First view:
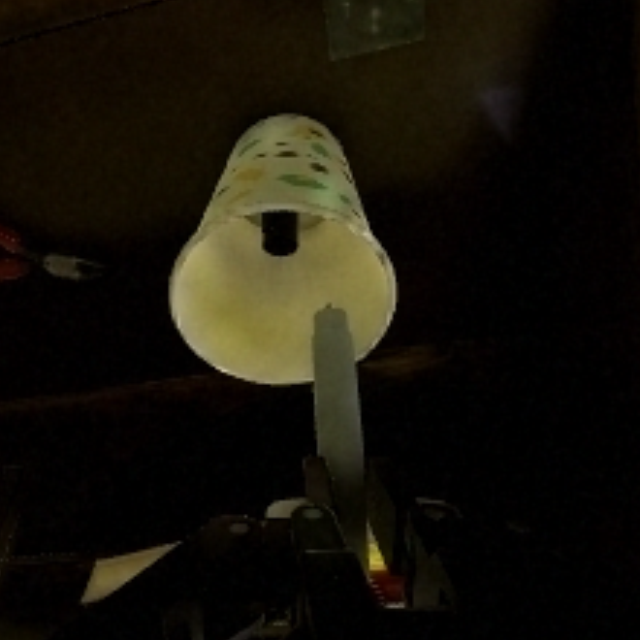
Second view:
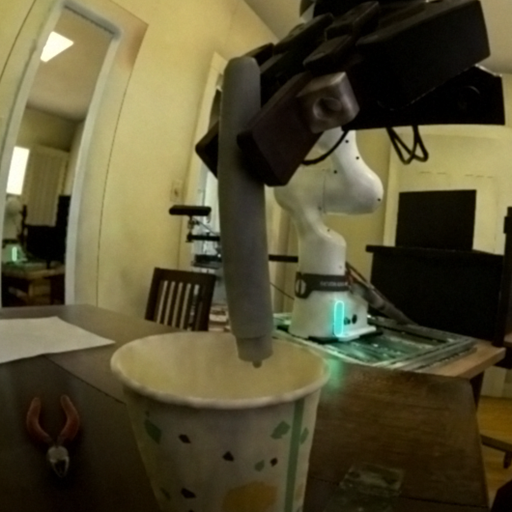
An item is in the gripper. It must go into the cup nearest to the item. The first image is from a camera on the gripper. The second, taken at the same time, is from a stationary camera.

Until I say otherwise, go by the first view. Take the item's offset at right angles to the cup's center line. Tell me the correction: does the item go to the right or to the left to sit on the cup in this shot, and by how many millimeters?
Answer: To the left, 18.3 millimeters
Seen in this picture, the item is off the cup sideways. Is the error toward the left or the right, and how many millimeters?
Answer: Toward the right, 18.3 mm
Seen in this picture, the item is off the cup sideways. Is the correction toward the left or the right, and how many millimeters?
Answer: Toward the left, 18.3 mm
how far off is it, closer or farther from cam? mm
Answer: closer, 1.9 mm
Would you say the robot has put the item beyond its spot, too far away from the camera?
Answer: No
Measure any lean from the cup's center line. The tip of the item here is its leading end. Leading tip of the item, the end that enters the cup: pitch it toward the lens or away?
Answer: Away
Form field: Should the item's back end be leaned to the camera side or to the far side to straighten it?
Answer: The back end should be leaned 14° to the camera side.
